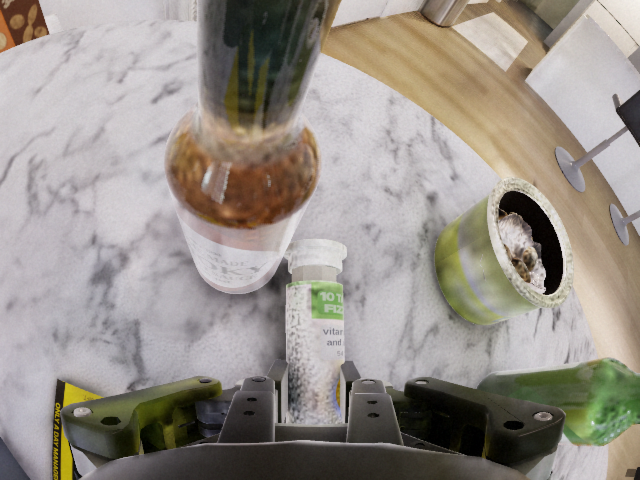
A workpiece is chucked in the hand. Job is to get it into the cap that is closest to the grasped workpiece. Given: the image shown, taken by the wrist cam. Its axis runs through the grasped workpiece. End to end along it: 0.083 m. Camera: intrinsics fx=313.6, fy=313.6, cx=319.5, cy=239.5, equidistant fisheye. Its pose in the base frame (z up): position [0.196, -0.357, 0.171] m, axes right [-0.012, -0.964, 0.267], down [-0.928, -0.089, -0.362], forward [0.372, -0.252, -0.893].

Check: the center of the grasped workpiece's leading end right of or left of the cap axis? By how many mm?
0.3 mm left
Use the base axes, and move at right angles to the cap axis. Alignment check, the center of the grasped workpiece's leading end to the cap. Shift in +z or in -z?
-z
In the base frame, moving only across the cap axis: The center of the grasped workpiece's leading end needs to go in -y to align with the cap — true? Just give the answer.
Yes
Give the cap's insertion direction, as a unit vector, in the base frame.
[1.00, 0.00, 0.03]
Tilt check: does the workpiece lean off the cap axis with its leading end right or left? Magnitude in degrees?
0.1° left
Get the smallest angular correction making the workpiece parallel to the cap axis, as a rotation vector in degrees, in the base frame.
[0, 1, 0]
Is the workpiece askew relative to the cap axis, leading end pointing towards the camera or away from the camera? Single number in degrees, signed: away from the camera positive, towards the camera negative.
-0.7
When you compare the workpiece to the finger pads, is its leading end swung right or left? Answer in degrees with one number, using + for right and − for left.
-0.4
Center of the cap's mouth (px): [315, 271]
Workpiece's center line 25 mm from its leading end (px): [314, 318]
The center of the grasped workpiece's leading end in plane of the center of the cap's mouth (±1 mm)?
Yes
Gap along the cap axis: 0.2 mm
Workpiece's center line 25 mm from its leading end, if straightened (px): [314, 318]
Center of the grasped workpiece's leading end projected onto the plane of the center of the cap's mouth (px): [314, 270]
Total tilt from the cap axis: 0.7°
